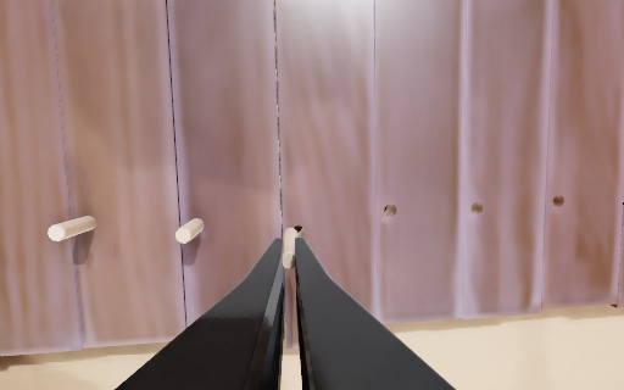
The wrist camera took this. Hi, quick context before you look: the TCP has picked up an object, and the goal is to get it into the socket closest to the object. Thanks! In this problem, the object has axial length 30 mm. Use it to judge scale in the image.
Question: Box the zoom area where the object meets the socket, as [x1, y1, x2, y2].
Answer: [230, 170, 360, 300]
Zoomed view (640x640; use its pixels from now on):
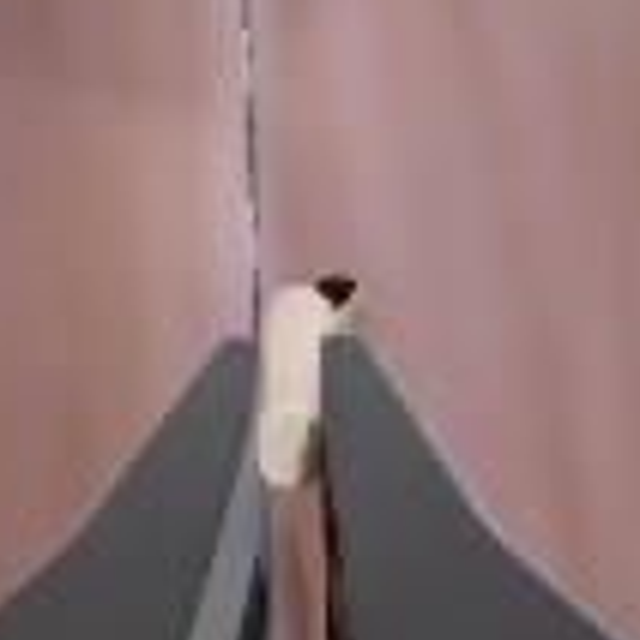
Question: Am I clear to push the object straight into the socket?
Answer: No. Tilt the object's rear end 3.4° right and 3.8° toward the top of the picture, pivoting on its leading end. Shift the object 3.4 mm right and 0.5 mm toward the bottom of the picture. Then guide it straight in.
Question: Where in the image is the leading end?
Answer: (297, 317)
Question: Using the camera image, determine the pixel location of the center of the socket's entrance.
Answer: (336, 308)
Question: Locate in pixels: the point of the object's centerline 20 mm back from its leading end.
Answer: (293, 397)
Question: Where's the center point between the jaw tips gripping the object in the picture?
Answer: (295, 403)
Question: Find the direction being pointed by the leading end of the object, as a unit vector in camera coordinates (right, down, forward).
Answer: [-0.05, -0.16, 0.99]
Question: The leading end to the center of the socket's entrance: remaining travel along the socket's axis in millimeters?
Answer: Can't tell exactly from nearly end-on: about 0 to 12 mm. A side view would settle it.
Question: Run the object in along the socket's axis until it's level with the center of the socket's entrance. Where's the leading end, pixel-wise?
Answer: (294, 302)
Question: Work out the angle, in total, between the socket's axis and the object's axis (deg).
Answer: 5.1
